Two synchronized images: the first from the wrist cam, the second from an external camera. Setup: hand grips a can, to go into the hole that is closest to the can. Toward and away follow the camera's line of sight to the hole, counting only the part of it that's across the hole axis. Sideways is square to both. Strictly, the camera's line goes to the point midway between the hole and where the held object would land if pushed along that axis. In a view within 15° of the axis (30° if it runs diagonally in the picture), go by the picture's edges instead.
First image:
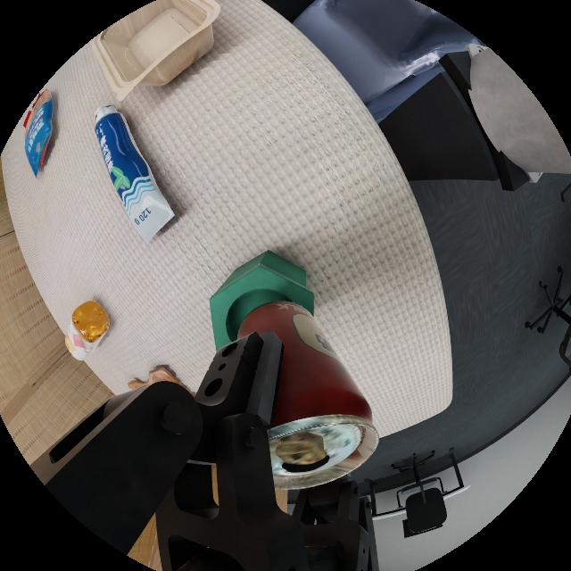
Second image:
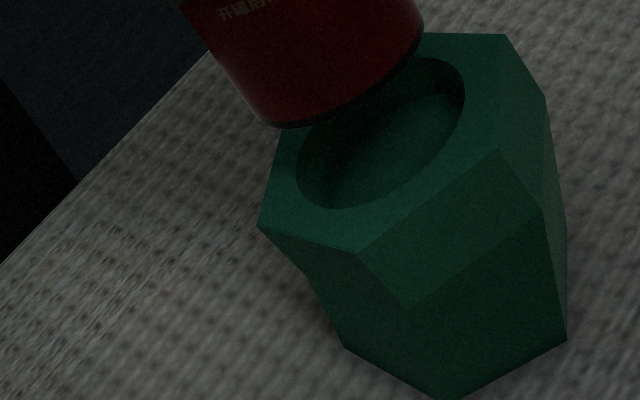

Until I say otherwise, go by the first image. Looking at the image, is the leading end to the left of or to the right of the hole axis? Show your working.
Leading end at [278, 338], hole at [263, 325]
Gap along the axis ≈ 18.9 mm
Pushed straight in, it lands at [276, 328]
Its miss has a component of 12.6 px to the right
Scale that way ≈ 1.38 px/mm
Offset = 12.6 / 1.38 = 9.1 mm
So: right
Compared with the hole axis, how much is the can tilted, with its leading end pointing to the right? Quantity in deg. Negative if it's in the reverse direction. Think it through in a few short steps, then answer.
Leading end at [278, 338]
50 mm back along its center line: [291, 392]
If it were straight, that would be at [288, 383]
The difference has a component of 1.7 px to the right
At about 2.27 px/mm, that's 1.7 / 2.27 = 0.7 mm
Its back end leans asin(0.7 / 50) = 1° that way, so its leading end points to the left
So: -1
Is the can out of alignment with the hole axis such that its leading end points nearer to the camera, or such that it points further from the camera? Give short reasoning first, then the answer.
If it were straight, the can would be seen about 24° from end-on
It's seen about 31° from end-on
Its back end leans 31 - 24 = 7° further from the camera, so its leading end points nearer to the camera
So: nearer
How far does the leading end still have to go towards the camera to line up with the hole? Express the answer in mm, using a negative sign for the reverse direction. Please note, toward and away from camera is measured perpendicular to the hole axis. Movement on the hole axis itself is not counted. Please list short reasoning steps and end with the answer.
The first image: leading end at [278, 338], hole at [263, 325]
The second image: leading end at [336, 63], hole at [376, 130]
Let g be the gap along the axis, d the offset away from the first image's camera, and s the offset to the right in the first image
s ≈ 9.1 mm
In the first image it looks 8.9 mm out along the axis: 0.35 g + 0.93 d - 0.08 s = 8.9
In the second image it looks 20.8 mm out along the axis: 0.83 g + 0.02 d + 0.55 s = 20.8
Solving: g = 19.0 mm, d = 3.2 mm
So: 3.2
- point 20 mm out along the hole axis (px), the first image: [263, 336]
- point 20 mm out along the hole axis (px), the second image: [336, 80]
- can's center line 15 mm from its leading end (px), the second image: [310, 20]
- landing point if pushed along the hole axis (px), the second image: [373, 109]
